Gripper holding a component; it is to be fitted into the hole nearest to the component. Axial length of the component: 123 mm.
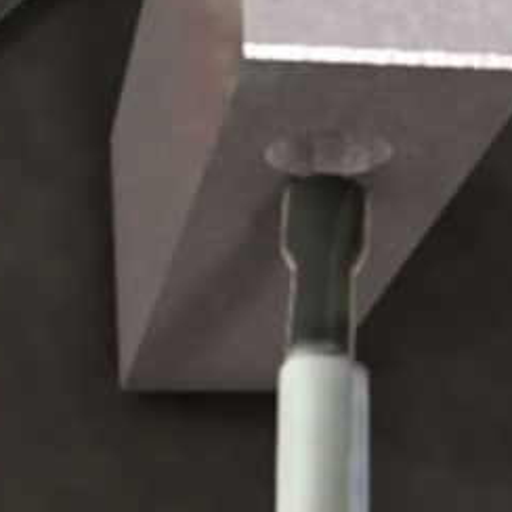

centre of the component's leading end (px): [326, 190]
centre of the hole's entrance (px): [328, 154]
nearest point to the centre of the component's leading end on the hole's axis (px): [329, 167]
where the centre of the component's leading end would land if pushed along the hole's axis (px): [326, 177]
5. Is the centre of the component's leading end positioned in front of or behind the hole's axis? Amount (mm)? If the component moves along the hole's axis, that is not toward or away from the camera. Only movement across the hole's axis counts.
behind, 4.4 mm
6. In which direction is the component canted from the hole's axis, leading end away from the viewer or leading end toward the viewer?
away
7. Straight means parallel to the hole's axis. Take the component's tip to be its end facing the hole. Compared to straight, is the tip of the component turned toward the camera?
No
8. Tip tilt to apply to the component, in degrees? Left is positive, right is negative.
+3°
